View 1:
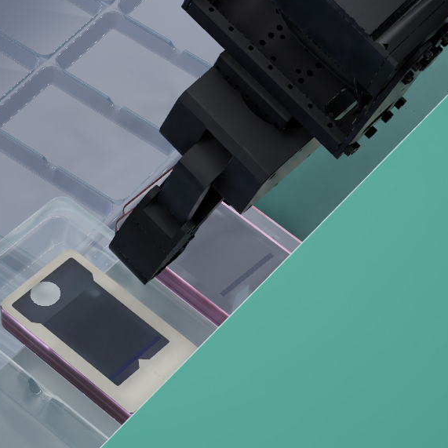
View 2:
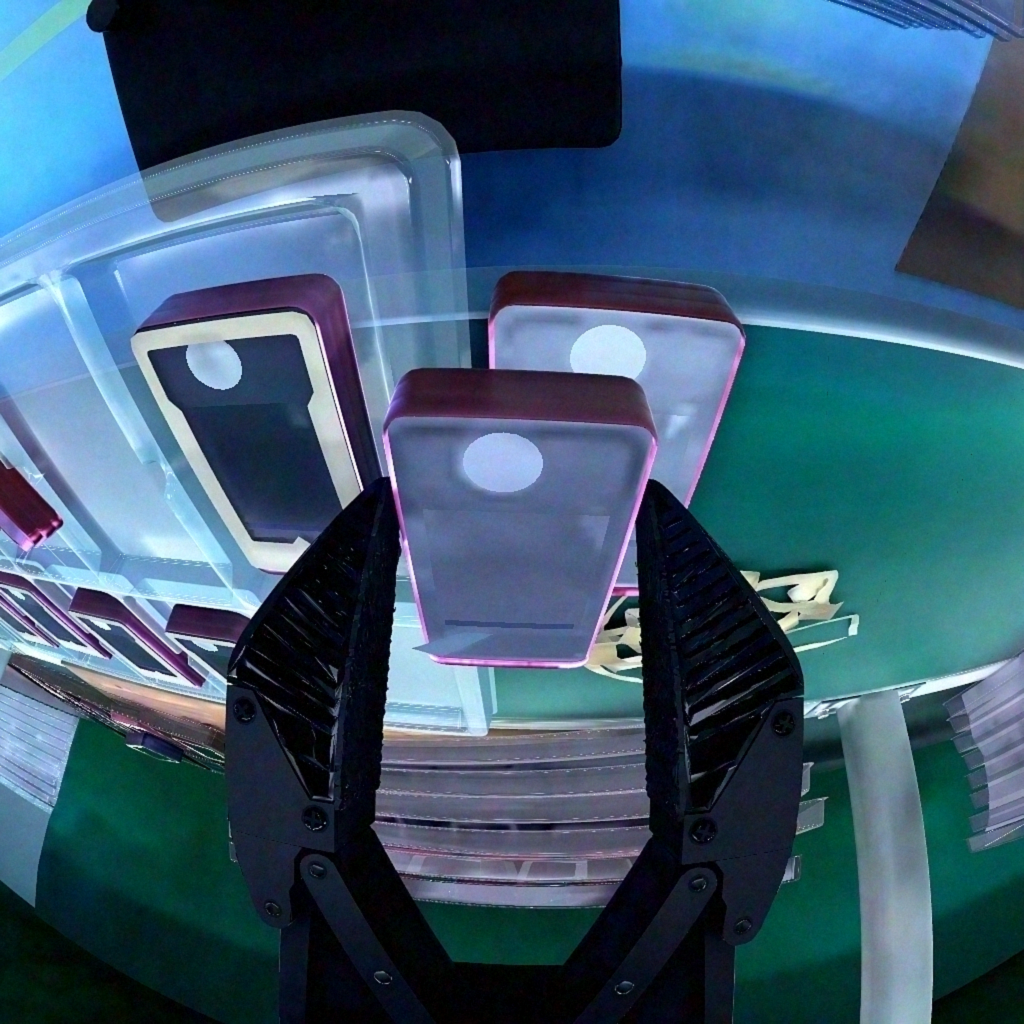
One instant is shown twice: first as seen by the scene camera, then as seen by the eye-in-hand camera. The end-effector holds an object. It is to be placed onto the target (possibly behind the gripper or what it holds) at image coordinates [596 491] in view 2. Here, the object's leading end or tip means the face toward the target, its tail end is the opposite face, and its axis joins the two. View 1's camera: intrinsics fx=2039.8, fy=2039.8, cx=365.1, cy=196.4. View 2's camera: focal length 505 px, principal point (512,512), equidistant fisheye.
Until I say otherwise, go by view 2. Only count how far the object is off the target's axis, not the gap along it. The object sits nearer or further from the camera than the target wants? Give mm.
Further, 15.6 mm.
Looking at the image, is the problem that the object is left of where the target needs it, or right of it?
It's left of it.
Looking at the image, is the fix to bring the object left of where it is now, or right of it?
The fix is to bring it right.
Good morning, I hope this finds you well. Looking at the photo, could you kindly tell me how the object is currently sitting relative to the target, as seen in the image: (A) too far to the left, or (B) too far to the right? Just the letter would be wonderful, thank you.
A
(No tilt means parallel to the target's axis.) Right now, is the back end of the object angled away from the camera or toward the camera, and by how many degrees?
Toward the camera, 2 degrees
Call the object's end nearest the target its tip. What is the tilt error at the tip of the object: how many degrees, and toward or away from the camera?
2° away from the camera
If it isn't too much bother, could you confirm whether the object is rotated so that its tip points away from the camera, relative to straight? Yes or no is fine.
Yes
